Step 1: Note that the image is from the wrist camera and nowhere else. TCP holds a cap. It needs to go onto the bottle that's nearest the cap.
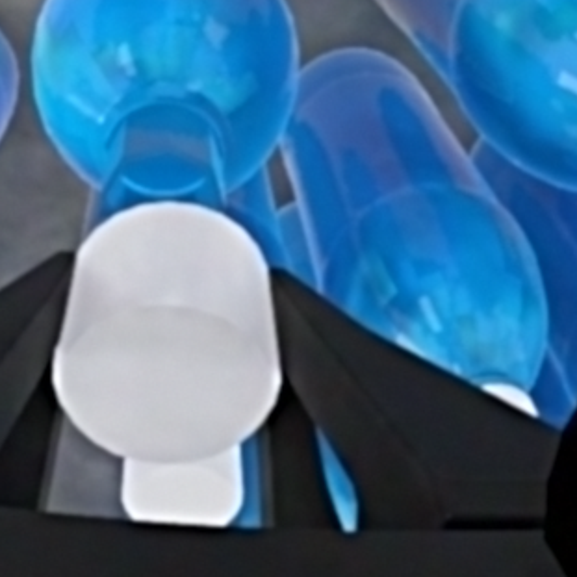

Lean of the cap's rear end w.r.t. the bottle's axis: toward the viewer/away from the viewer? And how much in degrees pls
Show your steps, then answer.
If it were straight, the cap would be seen about 34° from end-on
It's seen about 35° from end-on
Its rear end leans 35 - 34 = 1° away from the viewer, so its leading end points toward the viewer
Answer: away, 1°
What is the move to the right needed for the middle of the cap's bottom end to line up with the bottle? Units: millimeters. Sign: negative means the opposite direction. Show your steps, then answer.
Leading end at [170, 288], bottle at [162, 202]
Gap along the axis ≈ 40.6 mm
Pushed straight on, it lands at [171, 173]
Its miss has a component of 7.9 px to the right
Scale that way ≈ 5.04 px/mm
Offset = 7.9 / 5.04 = 1.6 mm
Answer: -1.6
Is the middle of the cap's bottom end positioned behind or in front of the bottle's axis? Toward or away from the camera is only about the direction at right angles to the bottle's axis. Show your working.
Leading end at [170, 288], bottle at [162, 202]
Gap along the axis ≈ 40.6 mm
Pushed straight on, it lands at [171, 173]
Its miss has a component of 28.8 px toward the viewer
Scale that way ≈ 4.49 px/mm
Offset = 28.8 / 4.49 = 6.4 mm
Answer: in front
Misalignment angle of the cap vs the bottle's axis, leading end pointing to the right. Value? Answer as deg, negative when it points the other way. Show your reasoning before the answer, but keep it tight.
Leading end at [170, 288]
20 mm back along its center line: [166, 371]
If it were straight, that would be at [168, 370]
The difference has a component of 2.1 px to the left
At about 7.3 px/mm, that's 2.1 / 7.3 = 0.3 mm
Its rear end leans asin(0.3 / 20) = 1° that way, so its leading end points to the right
Answer: +1
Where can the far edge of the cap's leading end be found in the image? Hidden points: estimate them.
[168, 365]
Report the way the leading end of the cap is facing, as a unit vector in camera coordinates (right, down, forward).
[0.08, -0.52, 0.85]
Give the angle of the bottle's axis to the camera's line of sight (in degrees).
28°
